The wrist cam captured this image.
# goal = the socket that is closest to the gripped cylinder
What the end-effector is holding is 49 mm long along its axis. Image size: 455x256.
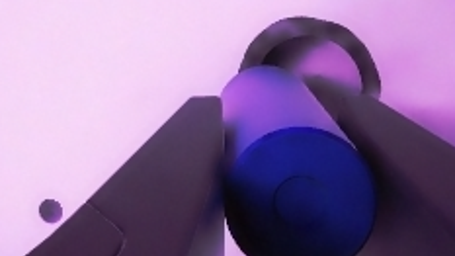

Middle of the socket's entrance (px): (307, 87)
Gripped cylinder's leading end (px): (265, 114)
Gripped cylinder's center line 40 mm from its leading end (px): (291, 180)
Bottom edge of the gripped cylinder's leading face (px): (264, 162)
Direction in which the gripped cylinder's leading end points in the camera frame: [0.04, -0.05, 1.00]
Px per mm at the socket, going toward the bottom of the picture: 6.2

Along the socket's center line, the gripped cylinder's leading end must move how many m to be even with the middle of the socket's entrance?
Unclear when looking along the axis: roughly 0.0000 to 0.0080 m. A side view would settle it.
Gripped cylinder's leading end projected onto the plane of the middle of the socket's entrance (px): (266, 111)
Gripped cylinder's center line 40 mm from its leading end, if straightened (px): (225, 200)

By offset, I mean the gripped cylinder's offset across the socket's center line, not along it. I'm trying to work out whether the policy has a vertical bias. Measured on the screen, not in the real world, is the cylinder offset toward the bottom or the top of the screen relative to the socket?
Bottom

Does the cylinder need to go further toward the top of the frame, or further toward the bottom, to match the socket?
Further toward the top

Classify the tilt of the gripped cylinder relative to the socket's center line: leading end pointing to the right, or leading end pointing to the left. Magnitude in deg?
Left, 10°

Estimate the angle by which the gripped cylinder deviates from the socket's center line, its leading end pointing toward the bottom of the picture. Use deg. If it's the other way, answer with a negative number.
4

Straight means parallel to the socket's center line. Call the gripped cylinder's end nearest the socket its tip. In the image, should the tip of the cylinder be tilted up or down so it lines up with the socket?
up
